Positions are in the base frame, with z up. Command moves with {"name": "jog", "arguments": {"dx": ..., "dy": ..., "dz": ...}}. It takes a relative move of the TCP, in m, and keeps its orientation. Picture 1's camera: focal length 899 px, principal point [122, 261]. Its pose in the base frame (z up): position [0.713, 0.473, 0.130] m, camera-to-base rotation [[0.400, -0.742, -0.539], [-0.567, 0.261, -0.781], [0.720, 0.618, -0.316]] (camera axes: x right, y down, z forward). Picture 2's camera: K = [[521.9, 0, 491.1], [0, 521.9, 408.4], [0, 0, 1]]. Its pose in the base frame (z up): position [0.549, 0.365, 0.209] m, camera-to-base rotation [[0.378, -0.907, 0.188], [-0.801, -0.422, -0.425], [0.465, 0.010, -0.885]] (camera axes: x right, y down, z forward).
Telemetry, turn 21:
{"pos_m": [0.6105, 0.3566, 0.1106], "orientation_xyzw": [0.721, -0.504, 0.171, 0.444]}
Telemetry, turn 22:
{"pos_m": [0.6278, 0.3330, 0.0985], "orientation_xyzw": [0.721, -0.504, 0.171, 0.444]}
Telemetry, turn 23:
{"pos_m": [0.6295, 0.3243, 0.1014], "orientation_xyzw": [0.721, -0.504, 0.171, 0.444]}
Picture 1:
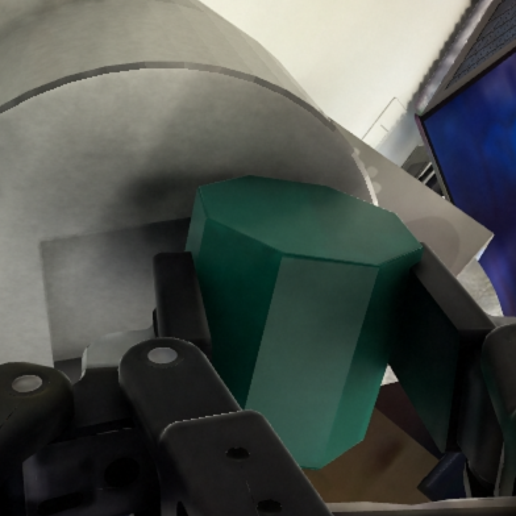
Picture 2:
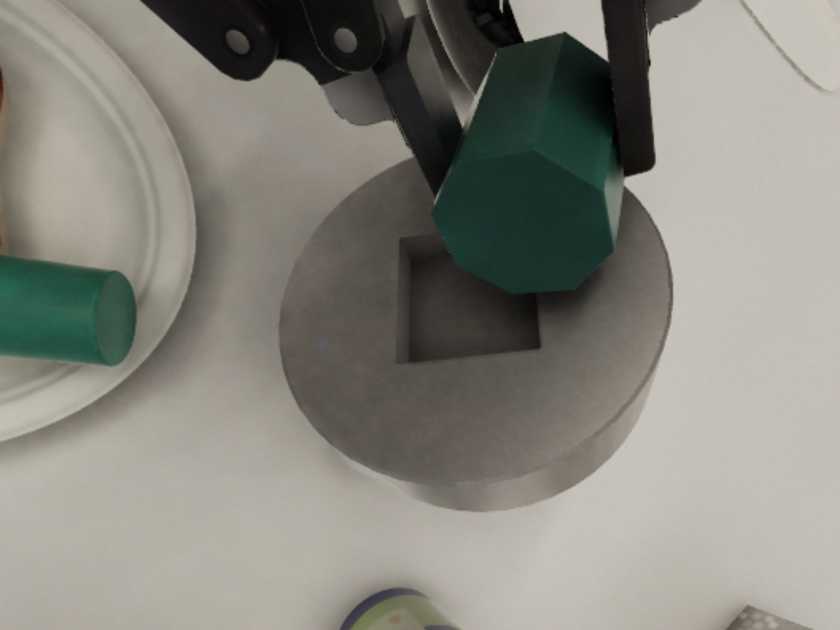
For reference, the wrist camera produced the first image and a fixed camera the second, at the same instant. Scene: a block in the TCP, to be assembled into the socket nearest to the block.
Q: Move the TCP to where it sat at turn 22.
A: {"name": "jog", "arguments": {"dx": -0.0017, "dy": 0.0087, "dz": -0.0029}}

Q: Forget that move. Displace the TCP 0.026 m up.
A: {"name": "jog", "arguments": {"dx": 0.0000, "dy": 0.0000, "dz": 0.0260}}

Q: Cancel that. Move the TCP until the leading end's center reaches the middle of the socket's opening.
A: {"name": "jog", "arguments": {"dx": -0.0199, "dy": 0.0112, "dz": -0.0163}}
